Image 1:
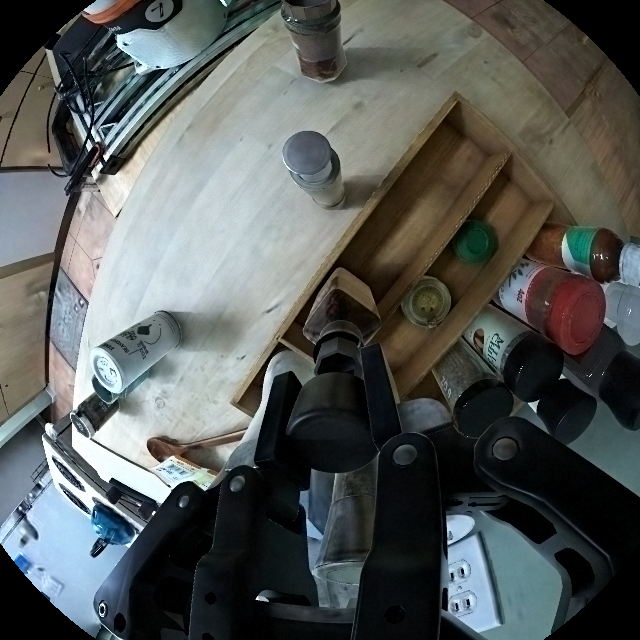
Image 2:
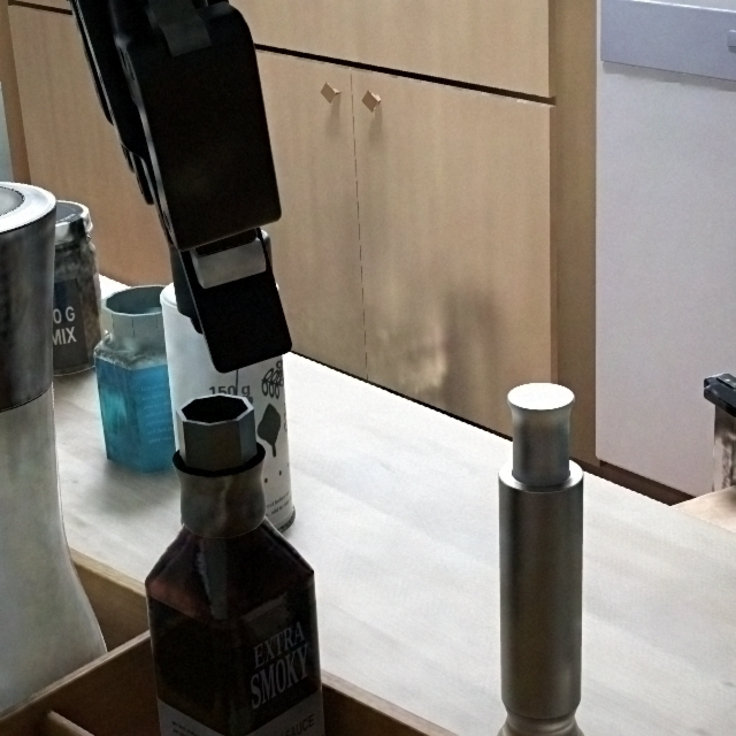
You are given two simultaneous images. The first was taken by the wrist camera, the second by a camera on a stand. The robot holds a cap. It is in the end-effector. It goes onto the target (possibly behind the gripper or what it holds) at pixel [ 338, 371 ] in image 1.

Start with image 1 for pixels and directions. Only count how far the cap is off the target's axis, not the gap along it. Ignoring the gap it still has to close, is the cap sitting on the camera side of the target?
Yes
